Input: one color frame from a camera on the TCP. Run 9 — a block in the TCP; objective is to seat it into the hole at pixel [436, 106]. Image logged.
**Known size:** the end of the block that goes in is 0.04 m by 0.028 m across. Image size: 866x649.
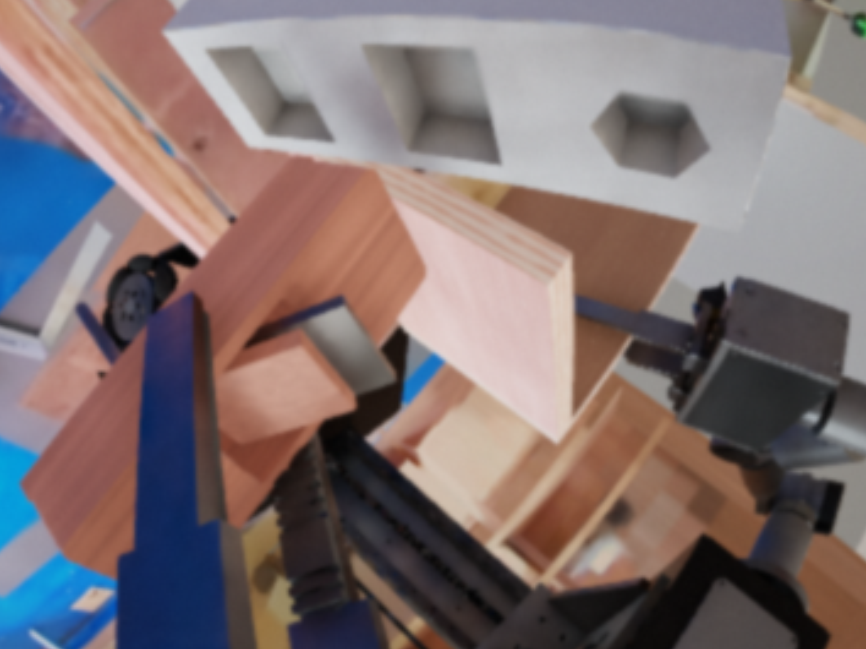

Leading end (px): (362, 213)
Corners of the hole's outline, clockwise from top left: (360, 44), (473, 48), (502, 165), (407, 151)
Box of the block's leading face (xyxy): [292, 152, 428, 272]
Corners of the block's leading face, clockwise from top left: (292, 152), (372, 162), (428, 272), (355, 251)
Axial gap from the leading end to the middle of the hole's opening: 25.8 mm
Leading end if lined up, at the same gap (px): (399, 185)
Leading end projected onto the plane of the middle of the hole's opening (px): (398, 140)

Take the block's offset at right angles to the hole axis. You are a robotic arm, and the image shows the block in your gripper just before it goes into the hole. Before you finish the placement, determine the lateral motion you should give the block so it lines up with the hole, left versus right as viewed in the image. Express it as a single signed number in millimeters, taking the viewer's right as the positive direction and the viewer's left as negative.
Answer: +5.3 mm

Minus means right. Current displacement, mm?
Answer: 5.3 mm

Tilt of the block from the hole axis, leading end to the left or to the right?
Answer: Right

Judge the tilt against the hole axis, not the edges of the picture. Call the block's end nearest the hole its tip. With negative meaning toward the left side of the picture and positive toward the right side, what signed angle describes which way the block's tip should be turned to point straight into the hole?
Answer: -10.5°

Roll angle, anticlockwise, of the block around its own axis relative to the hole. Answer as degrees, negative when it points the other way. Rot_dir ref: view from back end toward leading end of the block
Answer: 9.8

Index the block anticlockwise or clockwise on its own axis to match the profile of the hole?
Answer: Clockwise

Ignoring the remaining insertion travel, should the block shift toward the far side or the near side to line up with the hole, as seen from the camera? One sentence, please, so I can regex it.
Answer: It should shift toward the near side.

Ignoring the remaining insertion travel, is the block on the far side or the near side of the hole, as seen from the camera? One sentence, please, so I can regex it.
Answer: It is on the far side.
